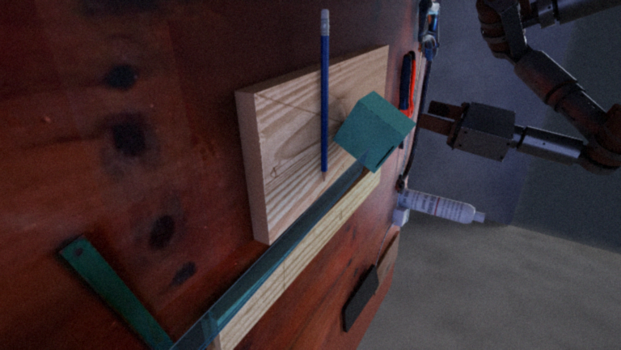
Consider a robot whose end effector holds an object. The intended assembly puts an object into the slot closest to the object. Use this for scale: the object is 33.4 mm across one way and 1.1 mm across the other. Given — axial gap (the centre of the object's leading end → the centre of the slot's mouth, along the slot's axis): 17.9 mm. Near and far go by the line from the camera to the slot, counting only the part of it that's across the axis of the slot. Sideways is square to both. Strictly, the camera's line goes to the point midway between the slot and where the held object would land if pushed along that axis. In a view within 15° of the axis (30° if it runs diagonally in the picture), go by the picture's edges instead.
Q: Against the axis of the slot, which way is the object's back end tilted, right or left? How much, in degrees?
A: 0°

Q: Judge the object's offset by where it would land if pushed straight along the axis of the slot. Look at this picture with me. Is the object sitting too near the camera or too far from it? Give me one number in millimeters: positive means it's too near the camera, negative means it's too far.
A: -8.1 mm

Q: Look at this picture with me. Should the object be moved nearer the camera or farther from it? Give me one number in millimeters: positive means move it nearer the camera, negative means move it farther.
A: +8.1 mm

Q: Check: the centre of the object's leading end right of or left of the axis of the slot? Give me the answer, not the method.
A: left

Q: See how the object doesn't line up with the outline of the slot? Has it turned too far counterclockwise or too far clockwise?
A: counterclockwise

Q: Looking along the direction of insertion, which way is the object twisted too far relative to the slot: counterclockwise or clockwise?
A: counterclockwise

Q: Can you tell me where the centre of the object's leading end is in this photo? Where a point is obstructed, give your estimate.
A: (364, 160)

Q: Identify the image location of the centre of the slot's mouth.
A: (384, 157)

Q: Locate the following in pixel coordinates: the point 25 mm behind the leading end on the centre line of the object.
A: (355, 170)

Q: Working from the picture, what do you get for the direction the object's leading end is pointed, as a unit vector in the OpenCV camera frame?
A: [0.50, -0.43, 0.75]

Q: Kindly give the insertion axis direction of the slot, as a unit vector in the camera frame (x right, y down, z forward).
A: [0.50, -0.42, 0.75]

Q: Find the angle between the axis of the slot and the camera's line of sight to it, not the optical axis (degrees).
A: 30

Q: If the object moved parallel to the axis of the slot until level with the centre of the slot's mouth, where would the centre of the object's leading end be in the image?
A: (371, 154)
